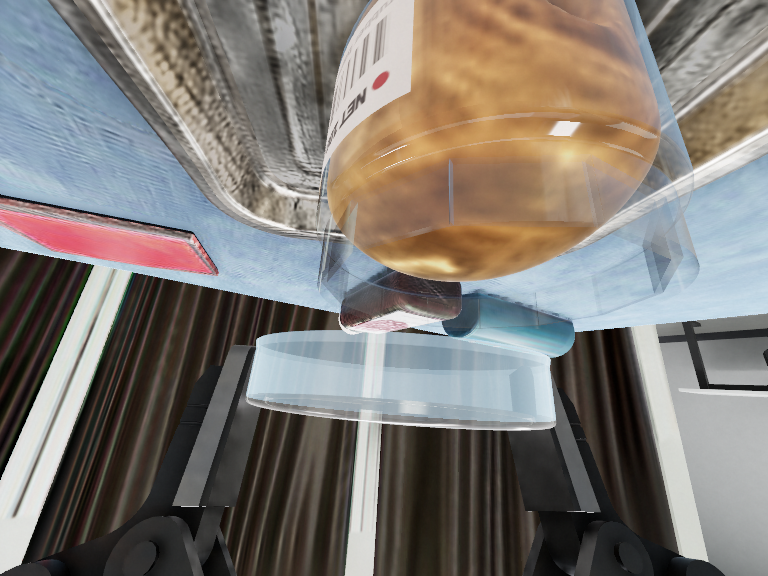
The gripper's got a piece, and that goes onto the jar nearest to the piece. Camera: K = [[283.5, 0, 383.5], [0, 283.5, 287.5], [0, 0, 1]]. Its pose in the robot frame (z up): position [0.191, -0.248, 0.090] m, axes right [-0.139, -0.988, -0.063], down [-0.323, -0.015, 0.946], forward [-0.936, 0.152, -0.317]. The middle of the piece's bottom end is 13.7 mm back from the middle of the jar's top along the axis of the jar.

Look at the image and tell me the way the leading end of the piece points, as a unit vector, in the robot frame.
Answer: [-0.02, 0.00, -1.00]
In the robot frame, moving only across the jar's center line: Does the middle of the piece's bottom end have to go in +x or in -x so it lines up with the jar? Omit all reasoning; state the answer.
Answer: +x
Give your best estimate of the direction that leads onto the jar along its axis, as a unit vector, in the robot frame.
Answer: [0.00, 0.00, -1.00]
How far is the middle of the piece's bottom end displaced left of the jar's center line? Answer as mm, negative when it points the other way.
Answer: 20.5
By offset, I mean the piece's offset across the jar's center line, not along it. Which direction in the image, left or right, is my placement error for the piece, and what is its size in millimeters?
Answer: Left, 20.5 mm
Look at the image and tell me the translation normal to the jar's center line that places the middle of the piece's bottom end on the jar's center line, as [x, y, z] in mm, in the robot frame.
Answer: [19.1, -20.2, 0.0]
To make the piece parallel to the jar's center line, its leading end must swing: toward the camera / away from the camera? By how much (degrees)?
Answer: 1 degree toward
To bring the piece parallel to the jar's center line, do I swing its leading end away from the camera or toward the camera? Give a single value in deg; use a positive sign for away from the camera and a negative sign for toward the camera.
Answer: -1
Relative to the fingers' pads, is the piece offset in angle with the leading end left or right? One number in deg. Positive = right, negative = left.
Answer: 1
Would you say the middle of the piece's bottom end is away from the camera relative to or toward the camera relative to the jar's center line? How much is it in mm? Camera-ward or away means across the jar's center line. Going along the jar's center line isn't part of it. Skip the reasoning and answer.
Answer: 18.8 mm away
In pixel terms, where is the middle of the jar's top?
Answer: (472, 300)
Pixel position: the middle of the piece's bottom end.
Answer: (398, 357)
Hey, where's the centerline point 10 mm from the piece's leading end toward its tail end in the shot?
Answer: (396, 391)
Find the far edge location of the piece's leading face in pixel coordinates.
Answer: (408, 368)
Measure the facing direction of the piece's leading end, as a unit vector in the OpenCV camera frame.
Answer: [0.07, -0.94, 0.34]
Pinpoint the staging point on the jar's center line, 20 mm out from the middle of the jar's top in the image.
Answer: (475, 382)
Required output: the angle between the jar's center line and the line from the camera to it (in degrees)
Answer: 74
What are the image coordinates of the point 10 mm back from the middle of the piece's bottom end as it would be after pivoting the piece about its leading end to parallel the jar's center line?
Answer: (396, 391)
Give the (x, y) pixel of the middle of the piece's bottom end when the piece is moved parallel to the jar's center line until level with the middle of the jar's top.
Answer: (400, 315)
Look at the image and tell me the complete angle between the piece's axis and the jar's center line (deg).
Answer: 1
